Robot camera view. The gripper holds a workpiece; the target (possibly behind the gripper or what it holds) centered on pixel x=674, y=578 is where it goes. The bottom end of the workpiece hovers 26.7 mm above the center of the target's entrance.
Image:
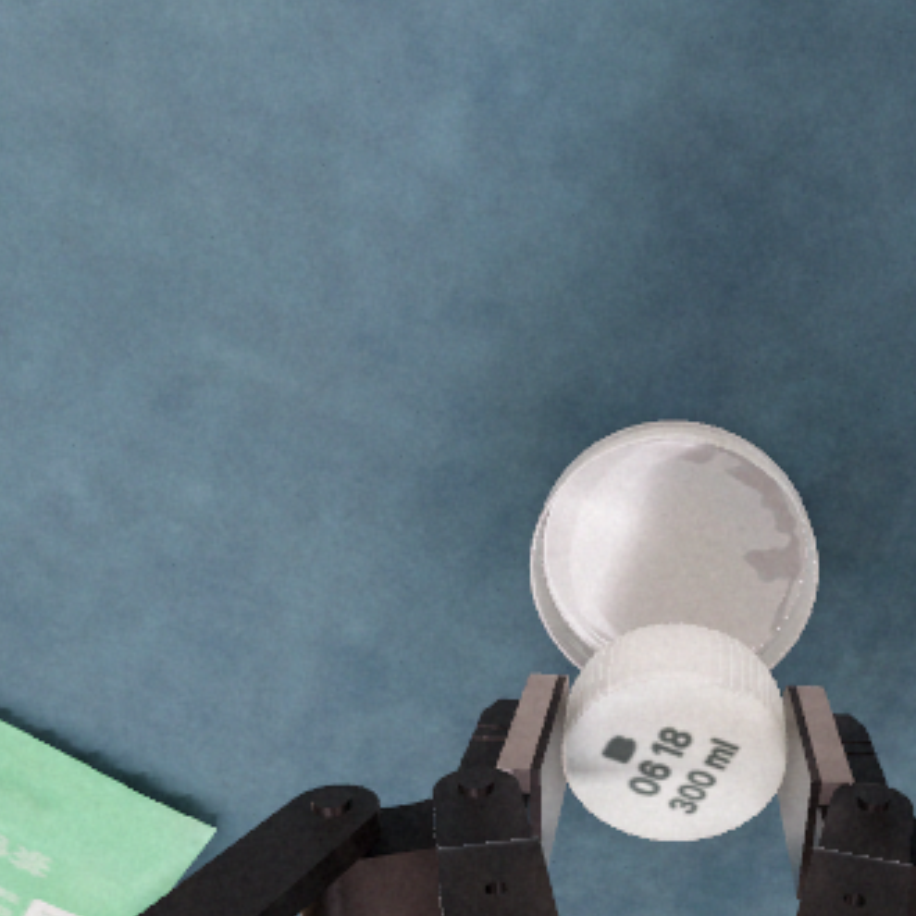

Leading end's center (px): x=676, y=706
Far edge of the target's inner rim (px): x=673, y=700
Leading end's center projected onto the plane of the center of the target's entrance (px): x=677, y=644
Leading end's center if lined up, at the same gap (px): x=673, y=633
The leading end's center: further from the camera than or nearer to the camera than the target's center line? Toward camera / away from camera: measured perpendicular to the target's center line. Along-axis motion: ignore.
Further
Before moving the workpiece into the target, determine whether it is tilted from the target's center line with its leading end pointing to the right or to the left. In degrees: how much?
Right, 1°
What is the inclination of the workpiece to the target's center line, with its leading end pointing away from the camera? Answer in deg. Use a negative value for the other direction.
-9
